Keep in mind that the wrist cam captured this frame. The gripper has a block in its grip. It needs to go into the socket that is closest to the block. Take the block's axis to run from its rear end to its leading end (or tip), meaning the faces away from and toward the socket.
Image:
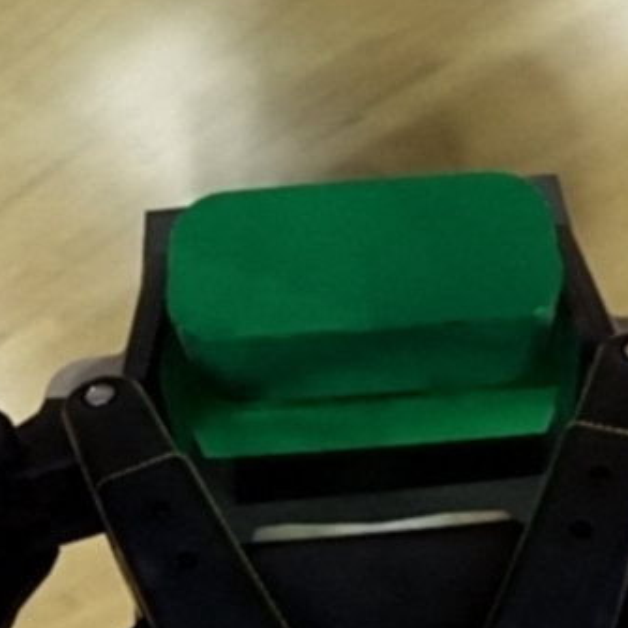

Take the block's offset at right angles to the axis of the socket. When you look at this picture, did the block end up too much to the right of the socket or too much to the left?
left
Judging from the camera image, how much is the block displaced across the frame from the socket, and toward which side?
3 mm toward the left
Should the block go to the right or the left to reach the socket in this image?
The right
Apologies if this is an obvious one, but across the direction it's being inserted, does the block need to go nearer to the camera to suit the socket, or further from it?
nearer
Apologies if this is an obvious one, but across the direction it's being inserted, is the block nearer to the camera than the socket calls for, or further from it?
further
